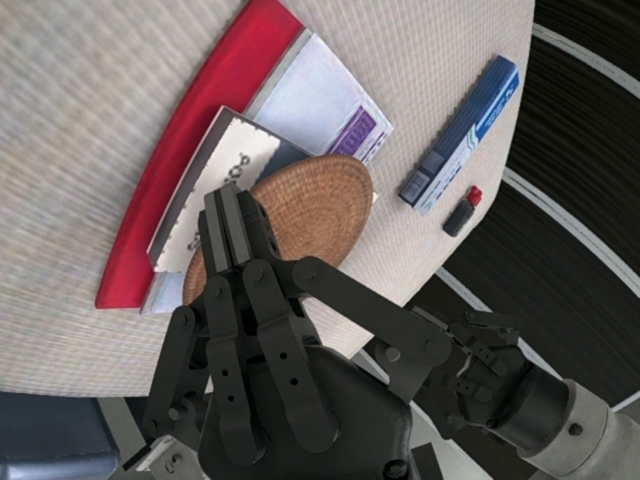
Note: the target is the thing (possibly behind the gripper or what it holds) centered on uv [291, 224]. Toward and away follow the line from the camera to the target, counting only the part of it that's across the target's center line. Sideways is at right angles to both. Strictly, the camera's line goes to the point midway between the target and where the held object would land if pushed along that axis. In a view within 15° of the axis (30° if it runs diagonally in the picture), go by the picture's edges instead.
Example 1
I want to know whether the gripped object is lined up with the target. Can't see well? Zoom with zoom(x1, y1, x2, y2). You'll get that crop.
zoom(90, 60, 460, 430)
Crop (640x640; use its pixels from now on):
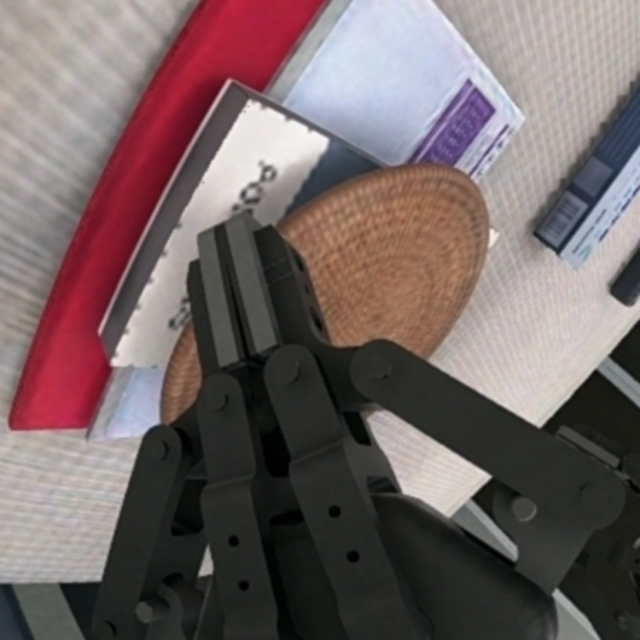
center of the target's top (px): [347, 283]
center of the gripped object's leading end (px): [342, 335]
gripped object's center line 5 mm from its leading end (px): [349, 343]
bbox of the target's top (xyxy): [108, 95, 501, 375]
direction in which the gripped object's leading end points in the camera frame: [-0.65, -0.63, 0.42]
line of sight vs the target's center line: 56°
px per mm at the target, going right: 2.5
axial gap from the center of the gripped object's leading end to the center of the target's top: 9.9 mm
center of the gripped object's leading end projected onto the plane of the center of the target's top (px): [327, 319]
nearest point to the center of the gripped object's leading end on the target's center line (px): [362, 299]
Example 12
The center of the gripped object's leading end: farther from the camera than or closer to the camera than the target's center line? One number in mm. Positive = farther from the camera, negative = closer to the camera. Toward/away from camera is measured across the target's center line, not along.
9.1
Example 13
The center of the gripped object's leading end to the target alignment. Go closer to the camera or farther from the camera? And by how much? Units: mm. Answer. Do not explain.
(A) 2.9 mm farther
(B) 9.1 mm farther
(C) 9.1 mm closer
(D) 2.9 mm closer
C
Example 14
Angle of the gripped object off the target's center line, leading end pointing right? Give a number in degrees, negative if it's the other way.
-1
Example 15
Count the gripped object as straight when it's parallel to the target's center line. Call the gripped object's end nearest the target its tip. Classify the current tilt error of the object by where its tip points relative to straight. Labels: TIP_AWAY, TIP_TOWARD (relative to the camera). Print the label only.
TIP_TOWARD
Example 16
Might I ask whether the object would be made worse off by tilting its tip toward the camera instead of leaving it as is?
Yes
